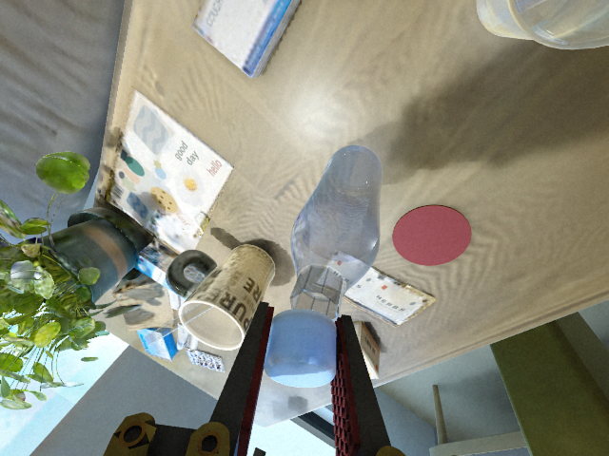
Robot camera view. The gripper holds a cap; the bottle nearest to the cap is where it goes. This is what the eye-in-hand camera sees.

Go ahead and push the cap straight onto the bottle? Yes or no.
No. Tilt the cap's rear end 11.8° left and 5.7° towards the camera, pivoting on its leading end. Shift the cap 2.4 mm right and 4.2 mm towards the camera. Then slide it straight on.
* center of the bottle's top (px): (314, 308)
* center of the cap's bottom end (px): (303, 326)
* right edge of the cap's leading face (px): (335, 330)
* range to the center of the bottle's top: 13.9 cm
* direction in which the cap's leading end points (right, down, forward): [0.07, -0.64, 0.77]
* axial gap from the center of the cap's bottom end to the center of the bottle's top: 9.0 mm
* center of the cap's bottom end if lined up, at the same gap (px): (309, 322)
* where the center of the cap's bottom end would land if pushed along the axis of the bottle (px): (307, 311)
